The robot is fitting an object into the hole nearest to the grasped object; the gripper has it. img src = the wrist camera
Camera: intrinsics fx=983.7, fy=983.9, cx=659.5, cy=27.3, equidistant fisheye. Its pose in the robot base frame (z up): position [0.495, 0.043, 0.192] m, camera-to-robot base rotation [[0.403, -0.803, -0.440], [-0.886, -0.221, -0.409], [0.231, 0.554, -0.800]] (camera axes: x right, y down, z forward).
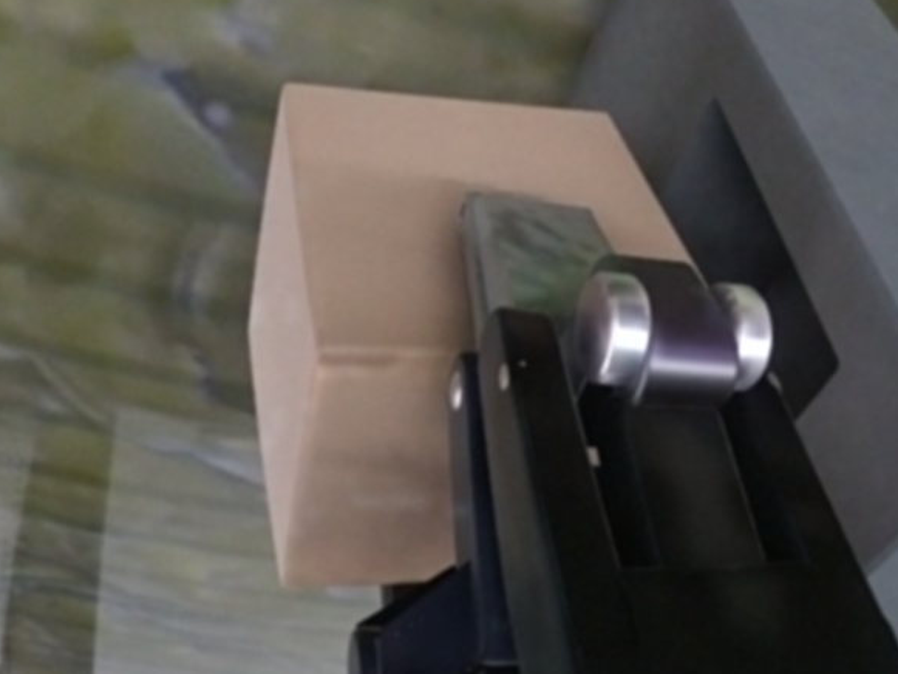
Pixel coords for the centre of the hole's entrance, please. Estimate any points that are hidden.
(686, 341)

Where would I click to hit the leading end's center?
(611, 338)

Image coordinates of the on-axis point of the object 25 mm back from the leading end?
(481, 341)

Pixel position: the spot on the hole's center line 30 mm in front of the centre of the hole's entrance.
(521, 323)

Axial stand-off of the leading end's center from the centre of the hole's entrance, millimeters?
7 mm

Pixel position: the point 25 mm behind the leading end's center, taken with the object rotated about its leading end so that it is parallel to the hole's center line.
(480, 323)

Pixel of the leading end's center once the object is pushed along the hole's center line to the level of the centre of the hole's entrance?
(646, 342)

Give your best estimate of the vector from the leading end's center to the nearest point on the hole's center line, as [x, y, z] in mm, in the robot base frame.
[12.0, 0.0, 9.4]

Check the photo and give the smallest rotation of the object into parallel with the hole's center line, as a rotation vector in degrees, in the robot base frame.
[-7, 0, -3]

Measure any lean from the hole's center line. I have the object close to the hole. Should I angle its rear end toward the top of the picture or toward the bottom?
Top

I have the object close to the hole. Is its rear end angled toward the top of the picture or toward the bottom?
Bottom

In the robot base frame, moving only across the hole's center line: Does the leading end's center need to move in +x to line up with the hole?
Yes

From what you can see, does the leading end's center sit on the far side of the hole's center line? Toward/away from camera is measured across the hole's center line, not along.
Yes

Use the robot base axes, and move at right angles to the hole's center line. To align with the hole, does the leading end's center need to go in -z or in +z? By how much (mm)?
9 mm +z

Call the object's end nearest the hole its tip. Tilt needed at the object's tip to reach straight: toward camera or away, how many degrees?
Toward, 2°

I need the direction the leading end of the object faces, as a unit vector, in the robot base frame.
[0.05, -0.99, -0.12]

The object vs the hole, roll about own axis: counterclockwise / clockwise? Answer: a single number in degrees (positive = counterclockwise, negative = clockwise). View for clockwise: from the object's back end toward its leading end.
4

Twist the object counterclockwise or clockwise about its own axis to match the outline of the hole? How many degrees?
4 deg clockwise
